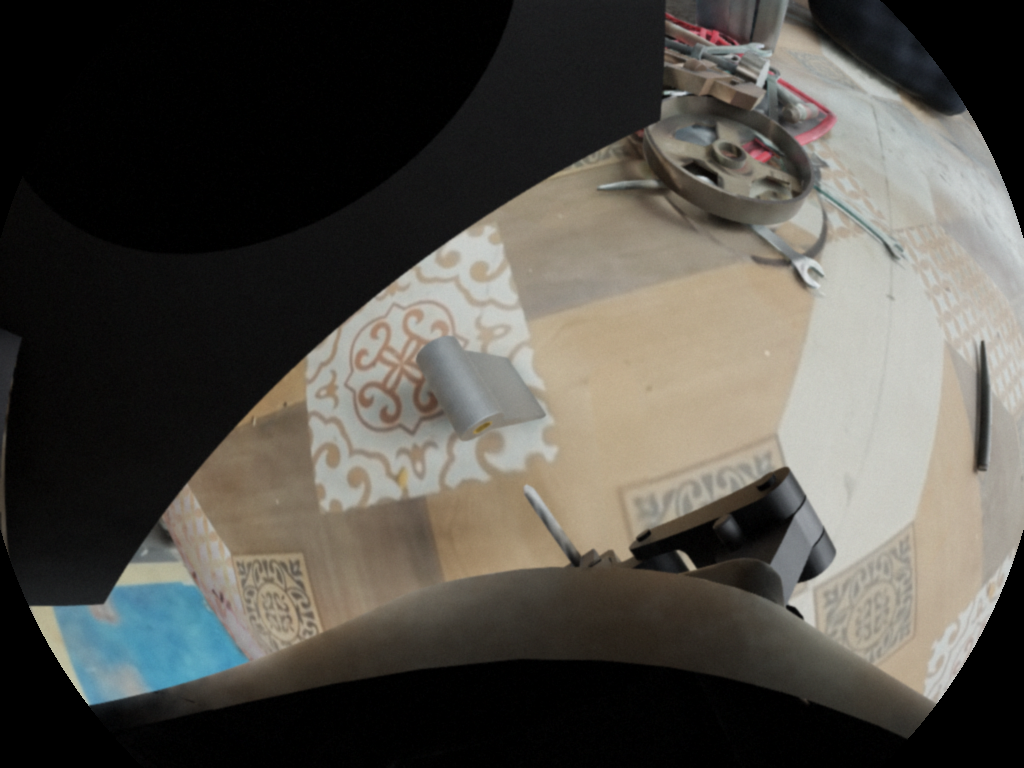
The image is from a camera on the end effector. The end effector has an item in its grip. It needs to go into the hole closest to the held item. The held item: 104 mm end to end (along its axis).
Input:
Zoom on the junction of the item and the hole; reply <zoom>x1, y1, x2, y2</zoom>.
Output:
<zoom>410, 390, 580, 560</zoom>
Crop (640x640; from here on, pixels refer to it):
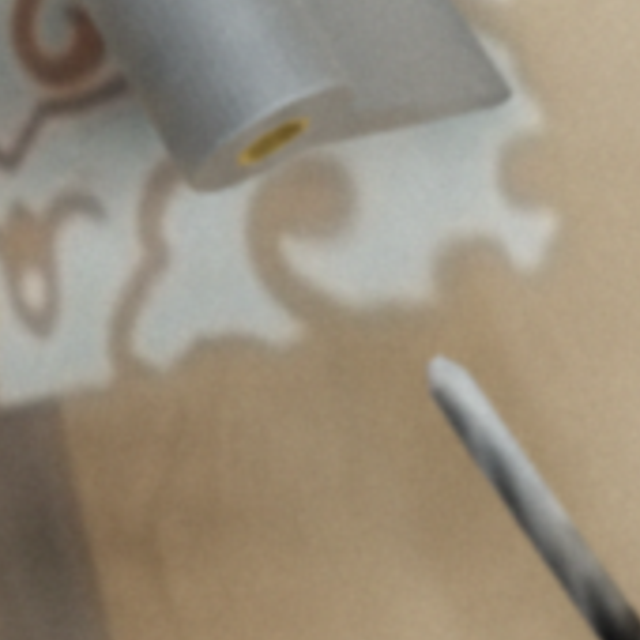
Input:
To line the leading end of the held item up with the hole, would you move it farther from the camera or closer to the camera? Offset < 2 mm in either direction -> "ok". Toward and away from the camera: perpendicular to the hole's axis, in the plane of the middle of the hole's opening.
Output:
ok
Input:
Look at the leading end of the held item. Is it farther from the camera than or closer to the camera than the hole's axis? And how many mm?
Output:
Closer, 1 mm
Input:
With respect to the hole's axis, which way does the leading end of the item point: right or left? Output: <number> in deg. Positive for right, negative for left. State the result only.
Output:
-2
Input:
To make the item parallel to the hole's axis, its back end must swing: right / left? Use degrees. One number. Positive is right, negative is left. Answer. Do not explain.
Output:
-2
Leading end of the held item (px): (432, 360)
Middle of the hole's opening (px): (273, 141)
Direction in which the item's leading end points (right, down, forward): [-0.55, -0.79, 0.26]
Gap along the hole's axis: 33 mm
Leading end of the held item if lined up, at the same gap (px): (416, 370)
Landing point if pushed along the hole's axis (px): (288, 130)
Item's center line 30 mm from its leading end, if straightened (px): (571, 574)
